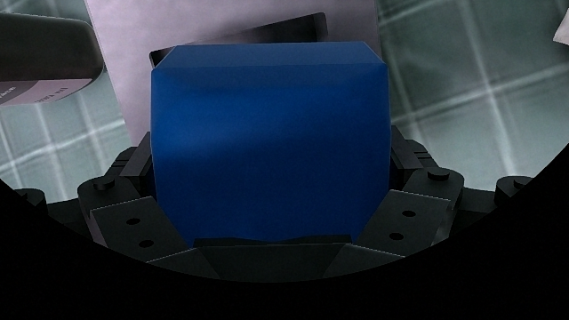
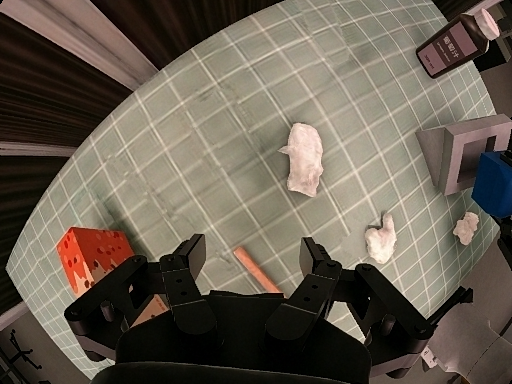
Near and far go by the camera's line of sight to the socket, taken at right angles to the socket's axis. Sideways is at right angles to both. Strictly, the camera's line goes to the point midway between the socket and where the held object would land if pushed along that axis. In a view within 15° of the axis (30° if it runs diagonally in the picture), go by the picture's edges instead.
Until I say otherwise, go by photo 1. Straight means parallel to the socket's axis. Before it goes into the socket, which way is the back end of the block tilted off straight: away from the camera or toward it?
The back end is tilted 7° toward the camera.
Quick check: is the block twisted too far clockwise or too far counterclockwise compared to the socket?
clockwise
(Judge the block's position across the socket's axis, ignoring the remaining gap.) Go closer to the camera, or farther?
Farther.
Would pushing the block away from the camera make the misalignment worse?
No
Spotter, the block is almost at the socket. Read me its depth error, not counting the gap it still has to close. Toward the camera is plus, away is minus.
+3 mm
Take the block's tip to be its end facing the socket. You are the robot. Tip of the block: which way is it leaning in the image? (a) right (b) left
a
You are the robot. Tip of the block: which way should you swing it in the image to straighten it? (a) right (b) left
b
